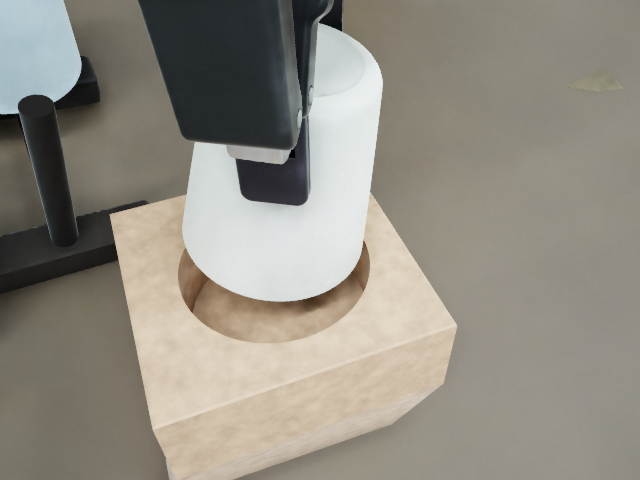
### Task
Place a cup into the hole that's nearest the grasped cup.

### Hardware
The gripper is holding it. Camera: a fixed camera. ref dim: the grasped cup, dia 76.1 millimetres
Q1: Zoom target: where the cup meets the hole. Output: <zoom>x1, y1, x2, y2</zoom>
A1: <zoom>120, 90, 440, 410</zoom>
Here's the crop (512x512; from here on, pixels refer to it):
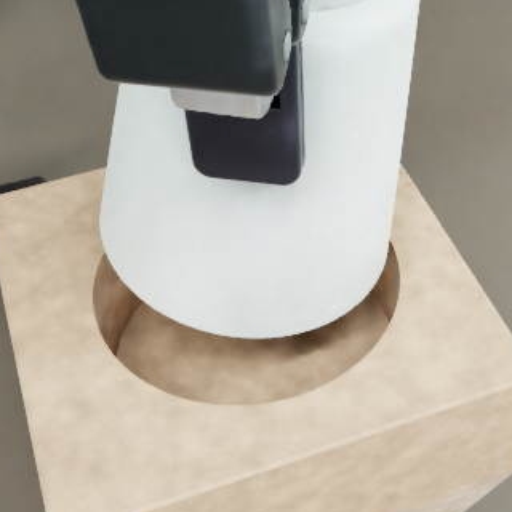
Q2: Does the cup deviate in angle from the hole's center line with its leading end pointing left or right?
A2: left
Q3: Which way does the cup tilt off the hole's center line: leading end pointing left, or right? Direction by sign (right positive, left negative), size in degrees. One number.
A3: -10
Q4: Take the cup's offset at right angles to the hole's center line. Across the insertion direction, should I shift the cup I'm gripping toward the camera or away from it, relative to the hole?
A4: I should shift it toward the camera.
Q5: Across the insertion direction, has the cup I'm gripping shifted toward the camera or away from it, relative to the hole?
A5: It has shifted away from the camera.
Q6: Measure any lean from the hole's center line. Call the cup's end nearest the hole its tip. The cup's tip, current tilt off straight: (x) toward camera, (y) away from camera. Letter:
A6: y
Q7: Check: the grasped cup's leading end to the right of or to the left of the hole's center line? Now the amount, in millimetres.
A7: right, 2 mm
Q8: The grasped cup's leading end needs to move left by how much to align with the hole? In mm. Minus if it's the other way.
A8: 2
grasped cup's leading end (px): (246,222)
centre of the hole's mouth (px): (246,276)
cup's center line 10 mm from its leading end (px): (250,196)
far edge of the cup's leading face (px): (236,125)
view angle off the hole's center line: 42°
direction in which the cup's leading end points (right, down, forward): [-0.15, 0.66, 0.73]
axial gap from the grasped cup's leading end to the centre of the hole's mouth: 7 mm
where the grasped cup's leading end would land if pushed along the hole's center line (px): (248,240)
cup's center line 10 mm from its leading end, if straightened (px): (243,195)
